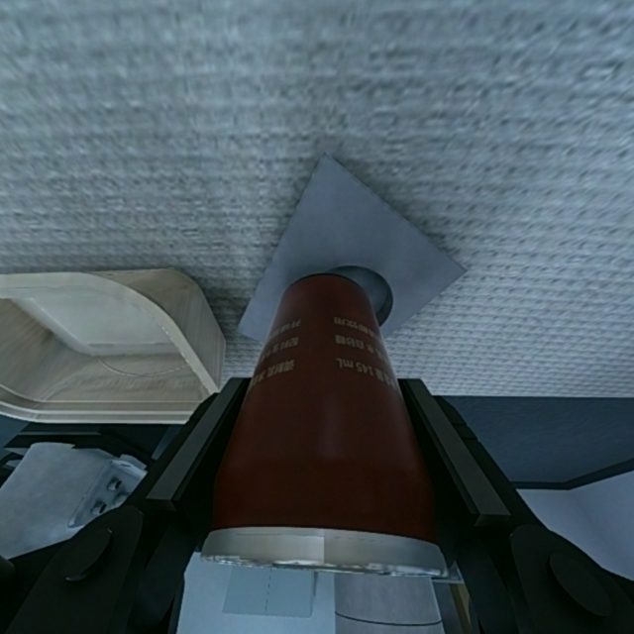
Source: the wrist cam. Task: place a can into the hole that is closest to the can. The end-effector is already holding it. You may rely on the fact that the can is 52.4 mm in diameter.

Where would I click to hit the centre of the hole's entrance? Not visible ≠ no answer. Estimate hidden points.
(346, 308)
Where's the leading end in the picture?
(324, 315)
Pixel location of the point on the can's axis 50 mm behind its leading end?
(323, 398)
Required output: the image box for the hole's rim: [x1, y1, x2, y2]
[301, 265, 393, 340]
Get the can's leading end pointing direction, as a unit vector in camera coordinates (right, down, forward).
[0.04, -0.60, 0.80]
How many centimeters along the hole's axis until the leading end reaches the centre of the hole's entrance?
1.37 cm
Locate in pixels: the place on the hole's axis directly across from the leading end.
(348, 322)
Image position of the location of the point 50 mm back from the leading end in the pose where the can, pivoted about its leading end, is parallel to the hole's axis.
(325, 400)
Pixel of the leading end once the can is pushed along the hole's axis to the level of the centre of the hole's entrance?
(324, 302)
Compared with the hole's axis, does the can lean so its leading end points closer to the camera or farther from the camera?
farther
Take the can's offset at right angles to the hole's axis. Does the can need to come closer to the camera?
No.
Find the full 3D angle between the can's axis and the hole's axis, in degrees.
2 degrees
